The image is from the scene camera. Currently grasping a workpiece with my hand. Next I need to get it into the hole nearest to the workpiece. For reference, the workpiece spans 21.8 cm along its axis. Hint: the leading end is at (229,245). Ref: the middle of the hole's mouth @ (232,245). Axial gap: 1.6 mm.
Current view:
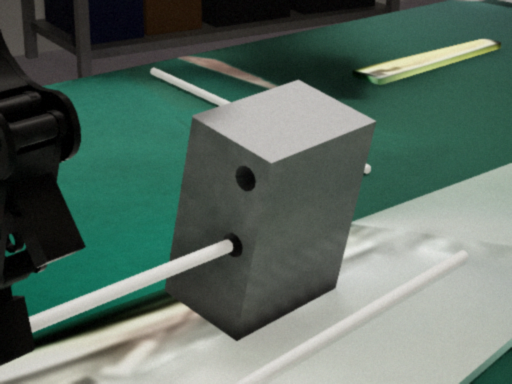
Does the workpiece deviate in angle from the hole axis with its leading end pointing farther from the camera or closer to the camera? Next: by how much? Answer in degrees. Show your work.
Leading end at (229,245)
50 mm back along its center line: (129,285)
If it were straight, that would be at (125,292)
The difference has a component of 6.1 px closer to the camera
At about 1.87 px/mm, that's 6.1 / 1.87 = 3.3 mm
Its tail end leans asin(3.3 / 50) = 4° that way, so its leading end points farther from the camera
Answer: farther, 4 degrees
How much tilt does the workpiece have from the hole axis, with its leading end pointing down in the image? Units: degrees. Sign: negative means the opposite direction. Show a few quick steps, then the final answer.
Leading end at (229,245)
50 mm back along its center line: (129,285)
If it were straight, that would be at (125,292)
The difference has a component of 5.0 px up in the image
At about 3.09 px/mm, that's 5.0 / 3.09 = 1.6 mm
Its tail end leans asin(1.6 / 50) = 2° that way, so its leading end points down in the image
Answer: 2
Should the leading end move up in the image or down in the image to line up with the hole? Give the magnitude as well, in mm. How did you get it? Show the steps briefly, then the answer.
Leading end at (229,245), hole at (232,245)
Gap along the axis ≈ 1.6 mm
Pushed straight in, it lands at (232,243)
Its miss has a component of 1.2 px up in the image
Scale that way ≈ 2.83 px/mm
Offset = 1.2 / 2.83 = 0.4 mm
Answer: down, 0.4 mm
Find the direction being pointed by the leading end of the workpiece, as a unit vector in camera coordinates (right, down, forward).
[0.63, -0.23, 0.74]
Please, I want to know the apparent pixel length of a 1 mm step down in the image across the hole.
2.8
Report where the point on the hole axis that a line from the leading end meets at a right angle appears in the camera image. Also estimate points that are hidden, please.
(229,246)
